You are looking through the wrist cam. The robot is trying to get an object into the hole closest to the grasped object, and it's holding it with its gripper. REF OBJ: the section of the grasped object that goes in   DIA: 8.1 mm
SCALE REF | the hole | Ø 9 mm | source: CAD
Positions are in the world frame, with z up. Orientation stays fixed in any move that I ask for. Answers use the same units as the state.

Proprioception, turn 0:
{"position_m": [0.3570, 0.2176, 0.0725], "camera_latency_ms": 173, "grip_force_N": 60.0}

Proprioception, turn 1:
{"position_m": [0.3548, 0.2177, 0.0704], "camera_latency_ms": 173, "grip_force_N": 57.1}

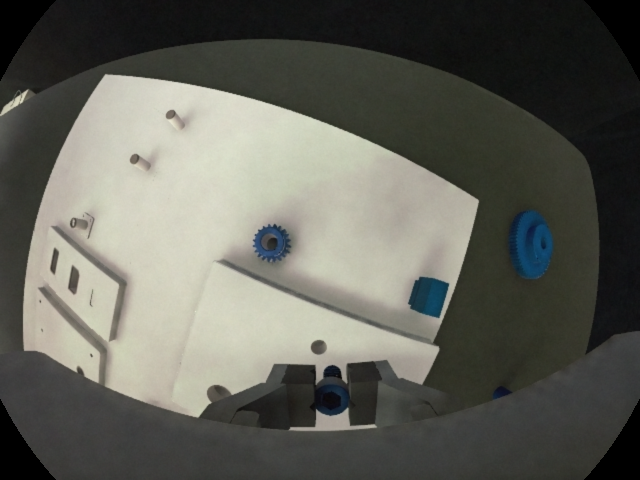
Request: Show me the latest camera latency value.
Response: 173 ms

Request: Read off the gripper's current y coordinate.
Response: 0.2177

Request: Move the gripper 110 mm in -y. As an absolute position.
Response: [0.3548, 0.1077, 0.0704]
